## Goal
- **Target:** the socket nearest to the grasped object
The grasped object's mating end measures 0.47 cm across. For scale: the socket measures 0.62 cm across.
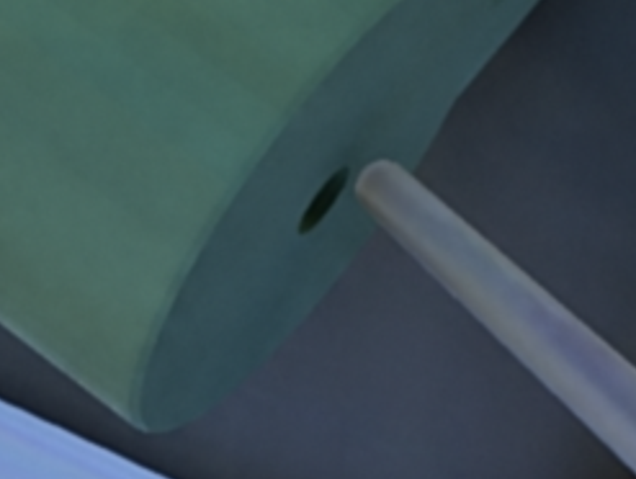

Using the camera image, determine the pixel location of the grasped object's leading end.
x=365, y=171

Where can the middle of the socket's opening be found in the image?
x=324, y=200

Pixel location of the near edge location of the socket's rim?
x=315, y=195

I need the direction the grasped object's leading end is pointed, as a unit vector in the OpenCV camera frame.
[-0.69, -0.64, 0.35]

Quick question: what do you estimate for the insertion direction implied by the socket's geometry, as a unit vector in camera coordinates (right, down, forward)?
[-0.79, -0.57, 0.21]

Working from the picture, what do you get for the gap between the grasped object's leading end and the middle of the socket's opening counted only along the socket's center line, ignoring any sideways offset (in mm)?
1.7 mm

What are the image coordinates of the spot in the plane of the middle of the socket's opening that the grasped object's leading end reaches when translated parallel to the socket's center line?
x=346, y=158

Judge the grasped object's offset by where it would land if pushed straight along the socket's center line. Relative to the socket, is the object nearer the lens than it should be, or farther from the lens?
Nearer

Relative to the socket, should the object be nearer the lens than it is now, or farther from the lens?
Farther

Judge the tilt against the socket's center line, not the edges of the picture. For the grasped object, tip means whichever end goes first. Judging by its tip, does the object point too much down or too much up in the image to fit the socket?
up

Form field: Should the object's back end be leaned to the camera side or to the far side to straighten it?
The back end should be leaned 8° to the far side.

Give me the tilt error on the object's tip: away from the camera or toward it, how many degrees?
Away from the camera, 8°
